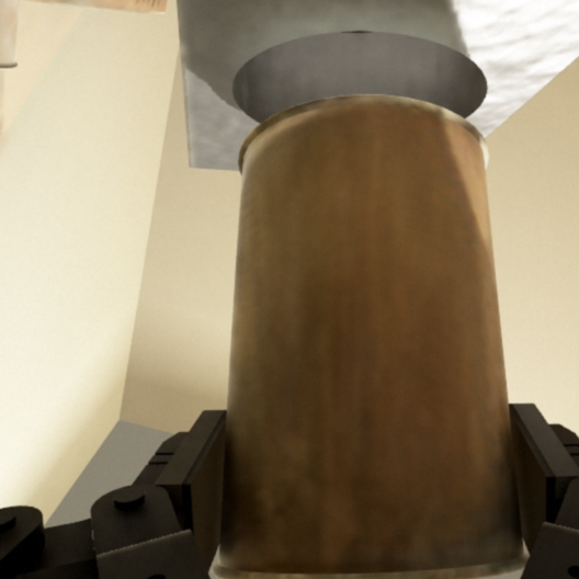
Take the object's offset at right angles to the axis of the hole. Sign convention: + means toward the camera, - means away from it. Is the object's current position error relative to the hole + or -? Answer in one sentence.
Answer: The error is -.

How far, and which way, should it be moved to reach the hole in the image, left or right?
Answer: 0.7 mm left

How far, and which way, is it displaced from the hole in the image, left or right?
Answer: 0.7 mm right

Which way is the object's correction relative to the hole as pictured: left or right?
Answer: Left

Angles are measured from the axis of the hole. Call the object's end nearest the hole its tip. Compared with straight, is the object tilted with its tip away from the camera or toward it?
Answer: It's tilted with its tip away from the camera.
